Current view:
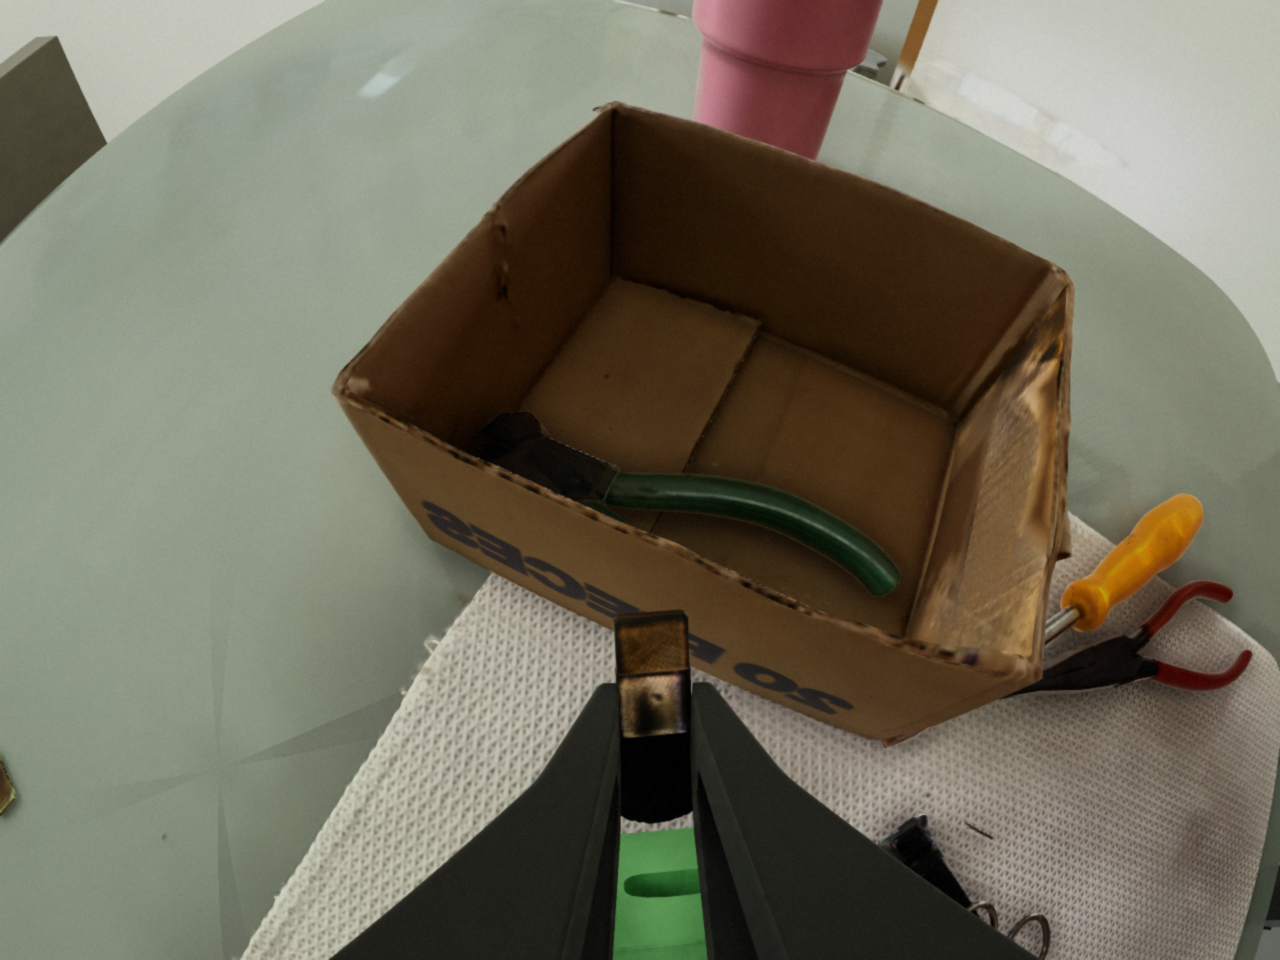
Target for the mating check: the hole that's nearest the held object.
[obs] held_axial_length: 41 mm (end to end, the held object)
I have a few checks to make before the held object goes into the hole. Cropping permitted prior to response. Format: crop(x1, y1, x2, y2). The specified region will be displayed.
crop(400, 420, 940, 960)
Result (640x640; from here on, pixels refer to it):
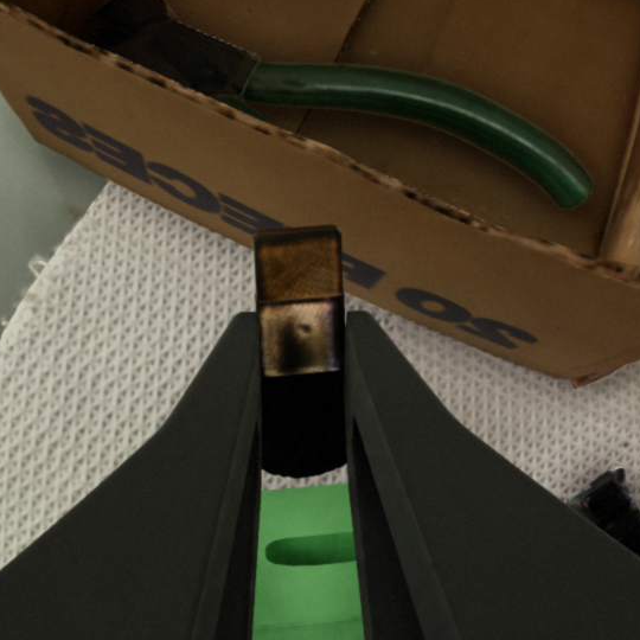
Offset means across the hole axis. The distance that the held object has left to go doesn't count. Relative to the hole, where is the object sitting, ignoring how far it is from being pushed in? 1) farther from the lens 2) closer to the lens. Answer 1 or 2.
2
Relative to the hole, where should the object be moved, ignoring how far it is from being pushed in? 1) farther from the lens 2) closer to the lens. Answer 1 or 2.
1
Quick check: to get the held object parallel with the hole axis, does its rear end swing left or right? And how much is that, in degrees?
right, 1°
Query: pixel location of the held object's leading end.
(307, 471)
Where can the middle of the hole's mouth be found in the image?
(328, 548)
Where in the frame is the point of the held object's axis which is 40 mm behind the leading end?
(297, 236)
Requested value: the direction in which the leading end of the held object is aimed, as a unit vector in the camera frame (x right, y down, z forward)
[0.04, 0.99, 0.14]
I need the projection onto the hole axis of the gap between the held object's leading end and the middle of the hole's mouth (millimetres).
25.8 mm
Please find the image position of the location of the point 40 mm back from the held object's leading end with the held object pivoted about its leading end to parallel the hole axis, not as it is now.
(305, 235)
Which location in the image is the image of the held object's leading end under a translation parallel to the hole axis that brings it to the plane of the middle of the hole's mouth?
(307, 582)
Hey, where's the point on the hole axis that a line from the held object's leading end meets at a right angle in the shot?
(329, 439)
